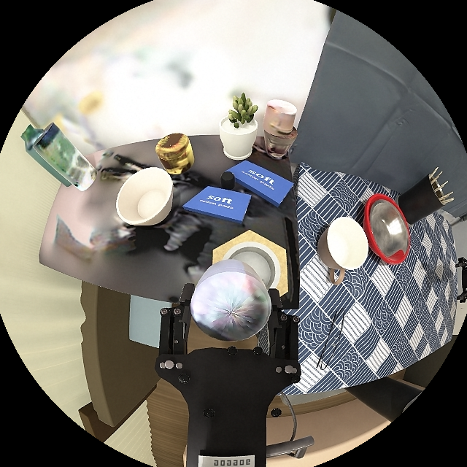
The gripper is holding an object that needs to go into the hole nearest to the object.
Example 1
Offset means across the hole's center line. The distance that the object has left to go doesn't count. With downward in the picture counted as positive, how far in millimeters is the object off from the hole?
+21 mm

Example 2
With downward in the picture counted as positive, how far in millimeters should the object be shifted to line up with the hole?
-21 mm

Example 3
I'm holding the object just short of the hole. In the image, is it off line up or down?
down

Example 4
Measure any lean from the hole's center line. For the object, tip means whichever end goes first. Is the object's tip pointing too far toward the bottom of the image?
No

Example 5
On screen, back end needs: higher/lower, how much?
Higher, 20.0°

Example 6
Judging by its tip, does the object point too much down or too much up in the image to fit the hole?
up

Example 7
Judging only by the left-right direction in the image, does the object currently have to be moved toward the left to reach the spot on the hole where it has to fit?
No

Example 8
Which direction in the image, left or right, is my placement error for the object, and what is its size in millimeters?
Left, 24 mm

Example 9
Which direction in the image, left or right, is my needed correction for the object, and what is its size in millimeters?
Right, 24 mm
